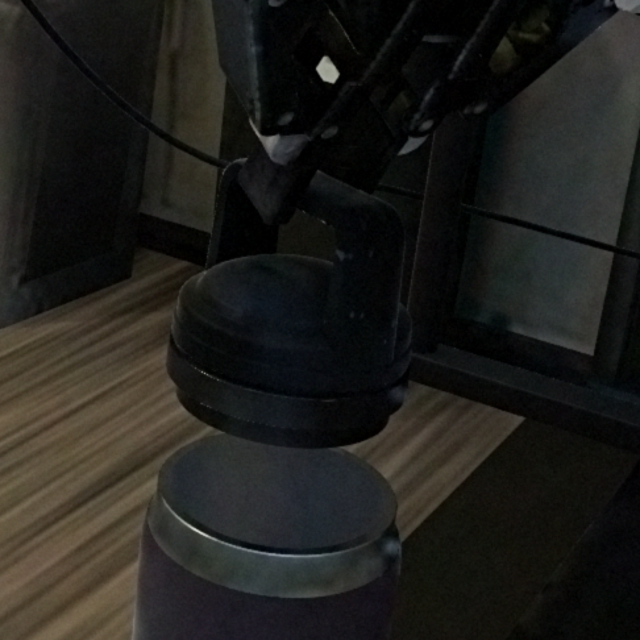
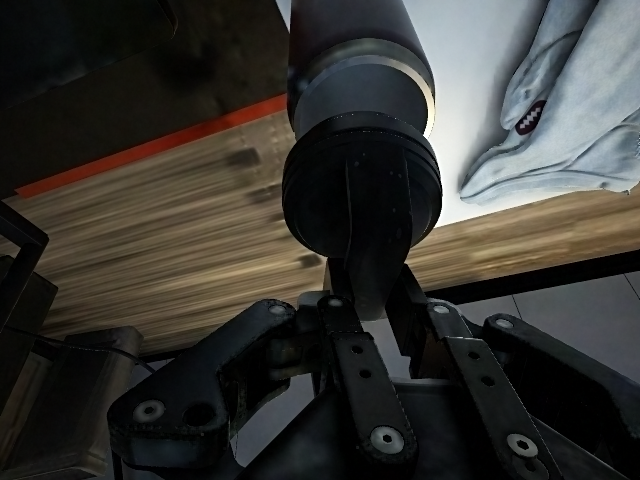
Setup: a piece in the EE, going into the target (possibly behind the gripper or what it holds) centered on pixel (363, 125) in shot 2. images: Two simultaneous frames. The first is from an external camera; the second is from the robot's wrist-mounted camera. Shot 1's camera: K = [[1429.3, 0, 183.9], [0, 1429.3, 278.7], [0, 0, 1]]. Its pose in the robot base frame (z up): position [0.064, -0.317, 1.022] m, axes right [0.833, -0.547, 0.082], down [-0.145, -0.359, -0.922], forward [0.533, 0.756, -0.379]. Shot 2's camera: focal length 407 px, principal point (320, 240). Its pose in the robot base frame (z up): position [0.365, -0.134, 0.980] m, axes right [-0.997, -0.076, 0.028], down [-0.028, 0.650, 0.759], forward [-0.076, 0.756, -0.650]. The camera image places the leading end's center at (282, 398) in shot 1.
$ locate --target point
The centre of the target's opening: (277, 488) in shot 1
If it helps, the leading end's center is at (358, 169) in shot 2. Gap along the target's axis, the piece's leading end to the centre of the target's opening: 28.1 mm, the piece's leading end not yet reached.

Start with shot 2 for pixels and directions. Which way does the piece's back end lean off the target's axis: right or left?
left
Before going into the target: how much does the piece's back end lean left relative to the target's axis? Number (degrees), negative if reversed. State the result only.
2.4
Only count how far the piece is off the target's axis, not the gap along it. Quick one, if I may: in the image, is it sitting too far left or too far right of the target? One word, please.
left
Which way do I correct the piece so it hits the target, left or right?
right
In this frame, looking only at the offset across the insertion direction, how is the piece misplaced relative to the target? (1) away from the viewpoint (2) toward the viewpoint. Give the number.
1
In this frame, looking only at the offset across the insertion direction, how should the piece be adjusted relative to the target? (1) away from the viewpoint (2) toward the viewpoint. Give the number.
2
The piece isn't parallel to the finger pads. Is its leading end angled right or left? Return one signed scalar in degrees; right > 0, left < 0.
0.5
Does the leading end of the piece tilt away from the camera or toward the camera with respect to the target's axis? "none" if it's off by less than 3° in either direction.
none
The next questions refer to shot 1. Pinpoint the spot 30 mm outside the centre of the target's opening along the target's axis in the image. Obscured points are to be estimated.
(287, 406)
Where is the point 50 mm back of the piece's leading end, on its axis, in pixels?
(302, 252)
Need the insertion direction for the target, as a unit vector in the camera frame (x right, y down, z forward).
[-0.08, 0.92, 0.38]
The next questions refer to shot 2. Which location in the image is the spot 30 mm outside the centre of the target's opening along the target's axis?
(369, 160)
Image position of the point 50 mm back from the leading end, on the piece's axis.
(364, 244)
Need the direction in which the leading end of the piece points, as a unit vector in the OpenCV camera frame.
[0.01, -0.77, 0.64]
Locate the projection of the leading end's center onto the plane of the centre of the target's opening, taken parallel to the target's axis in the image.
(354, 137)
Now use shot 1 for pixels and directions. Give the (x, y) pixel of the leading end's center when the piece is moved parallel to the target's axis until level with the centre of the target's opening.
(273, 474)
